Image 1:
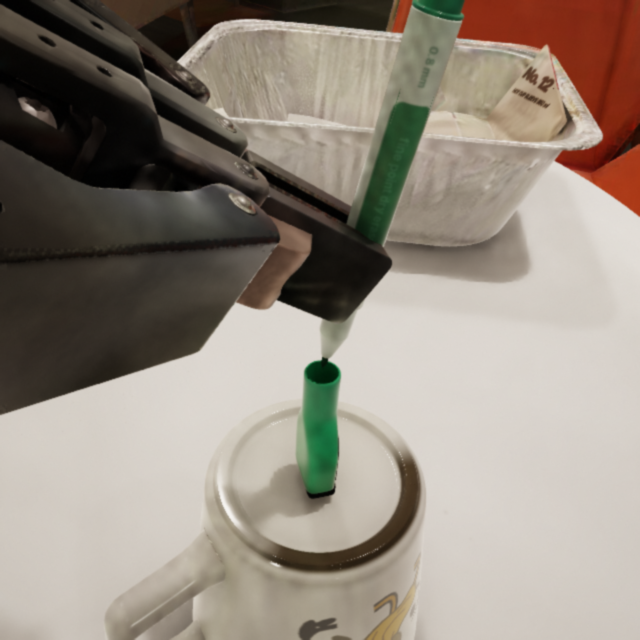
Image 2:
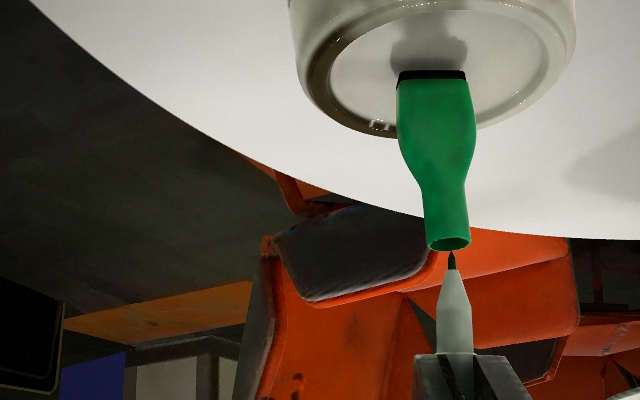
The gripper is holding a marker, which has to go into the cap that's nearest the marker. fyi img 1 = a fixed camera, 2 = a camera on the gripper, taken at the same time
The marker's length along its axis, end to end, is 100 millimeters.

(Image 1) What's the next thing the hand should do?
Tilt the marker's tail end 9.9° left, pivoting on its leading end. Then slide it straight in.
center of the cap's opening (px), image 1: [322, 372]
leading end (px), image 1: [322, 367]
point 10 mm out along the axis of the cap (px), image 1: [324, 345]
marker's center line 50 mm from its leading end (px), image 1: [371, 215]
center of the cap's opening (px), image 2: [449, 244]
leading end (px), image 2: [451, 249]
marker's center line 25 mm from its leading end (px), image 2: [455, 355]
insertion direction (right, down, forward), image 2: [-0.04, -0.92, 0.40]
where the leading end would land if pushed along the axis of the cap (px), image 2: [450, 244]
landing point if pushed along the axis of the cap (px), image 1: [321, 371]
